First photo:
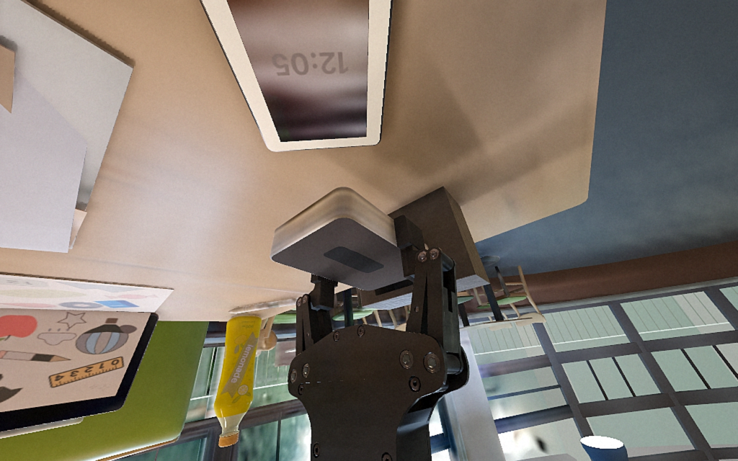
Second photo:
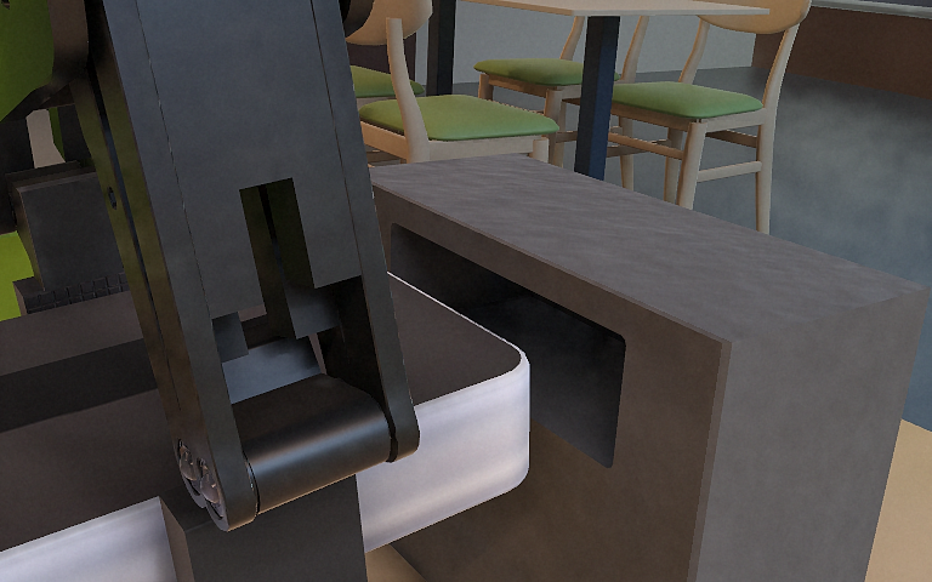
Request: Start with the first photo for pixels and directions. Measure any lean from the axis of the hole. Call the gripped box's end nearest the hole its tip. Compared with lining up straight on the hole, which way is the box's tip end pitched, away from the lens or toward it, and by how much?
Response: Toward the lens, 3°
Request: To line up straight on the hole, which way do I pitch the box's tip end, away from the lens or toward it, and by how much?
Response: Away from the lens, 3°
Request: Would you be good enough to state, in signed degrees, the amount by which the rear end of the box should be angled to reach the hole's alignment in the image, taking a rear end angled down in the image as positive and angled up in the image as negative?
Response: +4°
